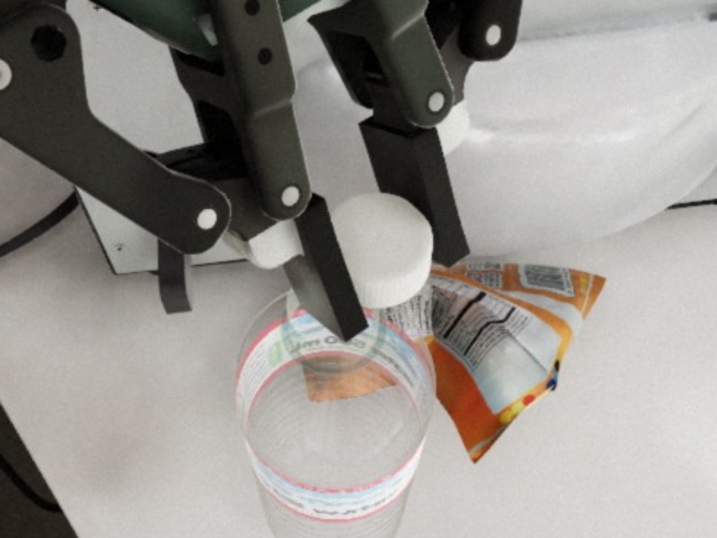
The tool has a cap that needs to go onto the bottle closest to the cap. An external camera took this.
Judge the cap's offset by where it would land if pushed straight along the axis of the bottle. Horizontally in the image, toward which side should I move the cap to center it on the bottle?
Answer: The left.
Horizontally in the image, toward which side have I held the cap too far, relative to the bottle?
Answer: The right.
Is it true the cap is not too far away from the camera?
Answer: No
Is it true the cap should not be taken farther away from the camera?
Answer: Yes
